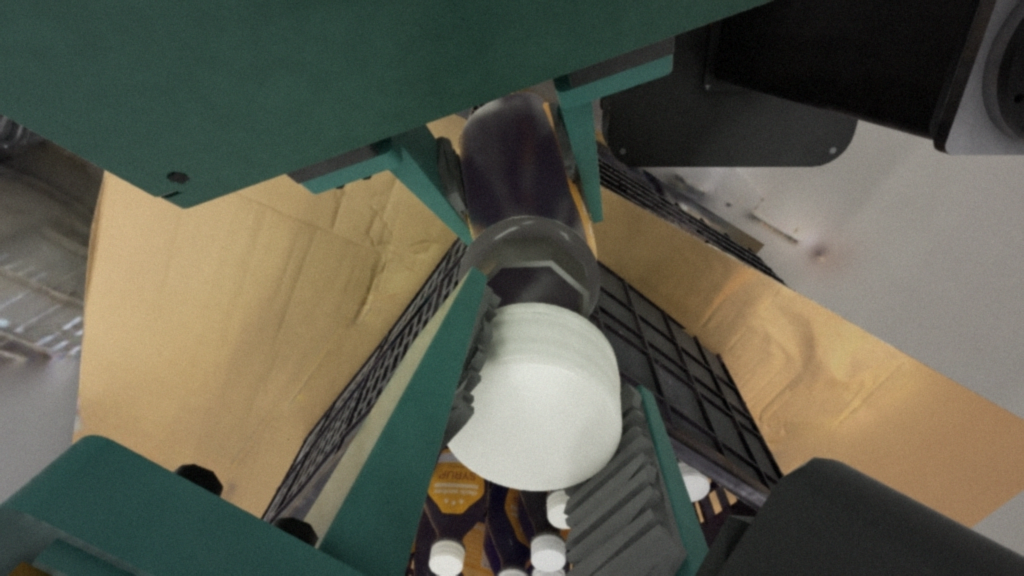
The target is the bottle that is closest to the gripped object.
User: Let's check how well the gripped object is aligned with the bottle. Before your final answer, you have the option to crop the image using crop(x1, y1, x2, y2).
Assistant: crop(330, 200, 650, 520)
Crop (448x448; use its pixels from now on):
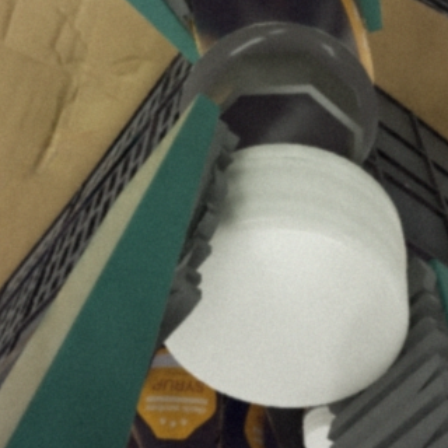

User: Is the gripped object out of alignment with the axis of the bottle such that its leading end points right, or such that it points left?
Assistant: right

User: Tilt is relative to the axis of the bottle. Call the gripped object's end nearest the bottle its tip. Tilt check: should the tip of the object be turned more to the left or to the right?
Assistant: left

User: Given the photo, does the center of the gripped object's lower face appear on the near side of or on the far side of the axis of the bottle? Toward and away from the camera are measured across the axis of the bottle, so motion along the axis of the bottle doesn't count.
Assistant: far side

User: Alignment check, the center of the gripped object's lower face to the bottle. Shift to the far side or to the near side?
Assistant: near side

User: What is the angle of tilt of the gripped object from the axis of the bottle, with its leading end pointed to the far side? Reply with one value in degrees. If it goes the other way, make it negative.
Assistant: -3

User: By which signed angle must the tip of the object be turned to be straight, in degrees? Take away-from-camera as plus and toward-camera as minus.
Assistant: +3°
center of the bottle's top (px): (278, 164)
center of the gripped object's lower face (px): (287, 239)
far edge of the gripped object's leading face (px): (285, 322)
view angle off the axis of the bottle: 30 deg
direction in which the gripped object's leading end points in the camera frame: [0.11, -0.49, 0.87]
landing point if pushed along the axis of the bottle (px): (287, 199)
